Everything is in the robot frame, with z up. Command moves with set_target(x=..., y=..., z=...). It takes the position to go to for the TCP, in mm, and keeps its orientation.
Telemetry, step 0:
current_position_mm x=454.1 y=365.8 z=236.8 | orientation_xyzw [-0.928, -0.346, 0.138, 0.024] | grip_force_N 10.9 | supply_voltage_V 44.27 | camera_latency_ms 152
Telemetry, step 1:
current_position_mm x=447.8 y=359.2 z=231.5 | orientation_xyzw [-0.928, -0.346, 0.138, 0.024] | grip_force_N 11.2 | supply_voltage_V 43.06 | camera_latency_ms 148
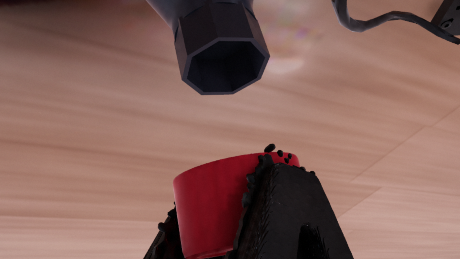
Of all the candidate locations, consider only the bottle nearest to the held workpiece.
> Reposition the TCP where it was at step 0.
set_target(x=454.1, y=365.8, z=236.8)

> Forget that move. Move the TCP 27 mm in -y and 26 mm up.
set_target(x=447.8, y=332.2, z=257.5)

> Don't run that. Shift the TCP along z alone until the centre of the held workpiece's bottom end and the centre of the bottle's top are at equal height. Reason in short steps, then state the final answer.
Now at x=447.8 y=359.2 z=231.5
Move by x=0.0 y=0.0 z=-33.1
x: 447.8 + 0.0 = 447.8
y: 359.2 + 0.0 = 359.2
z: 231.5 - 33.1 = 198.4
Answer: set_target(x=447.8, y=359.2, z=198.4)
